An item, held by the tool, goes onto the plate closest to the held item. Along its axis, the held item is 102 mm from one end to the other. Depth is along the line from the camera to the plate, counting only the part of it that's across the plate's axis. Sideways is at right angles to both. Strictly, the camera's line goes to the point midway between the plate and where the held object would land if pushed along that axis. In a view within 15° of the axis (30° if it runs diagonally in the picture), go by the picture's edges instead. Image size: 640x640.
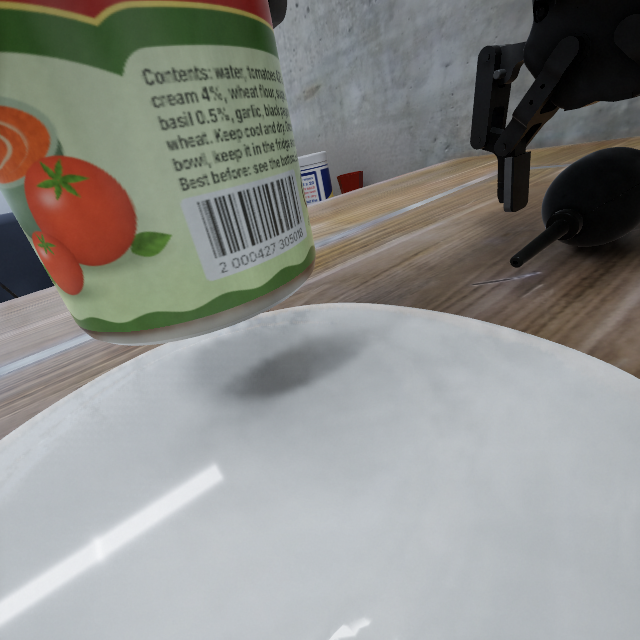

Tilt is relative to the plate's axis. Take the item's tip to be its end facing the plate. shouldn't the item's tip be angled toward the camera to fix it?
yes
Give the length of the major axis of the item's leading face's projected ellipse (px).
233 px
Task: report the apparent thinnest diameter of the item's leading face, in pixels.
72 px
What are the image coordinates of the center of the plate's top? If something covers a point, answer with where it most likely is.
(217, 422)
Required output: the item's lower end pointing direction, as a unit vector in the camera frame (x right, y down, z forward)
[0.18, 0.87, 0.46]
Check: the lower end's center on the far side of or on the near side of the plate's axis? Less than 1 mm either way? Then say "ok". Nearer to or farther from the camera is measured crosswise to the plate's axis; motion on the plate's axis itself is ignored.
Far side
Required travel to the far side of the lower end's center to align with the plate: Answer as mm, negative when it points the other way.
-22.4
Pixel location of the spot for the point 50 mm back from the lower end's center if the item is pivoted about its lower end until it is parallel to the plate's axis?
(135, 92)
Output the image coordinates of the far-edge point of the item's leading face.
(194, 265)
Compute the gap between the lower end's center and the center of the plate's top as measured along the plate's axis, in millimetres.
28.9 mm
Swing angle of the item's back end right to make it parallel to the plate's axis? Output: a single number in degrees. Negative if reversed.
-1
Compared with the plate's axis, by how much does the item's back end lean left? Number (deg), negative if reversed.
-1
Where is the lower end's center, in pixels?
(208, 289)
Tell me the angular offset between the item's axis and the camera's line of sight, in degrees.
72°
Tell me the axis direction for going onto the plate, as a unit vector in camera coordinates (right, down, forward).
[0.20, 0.88, 0.44]
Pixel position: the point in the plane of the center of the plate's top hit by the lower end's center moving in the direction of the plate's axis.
(238, 369)
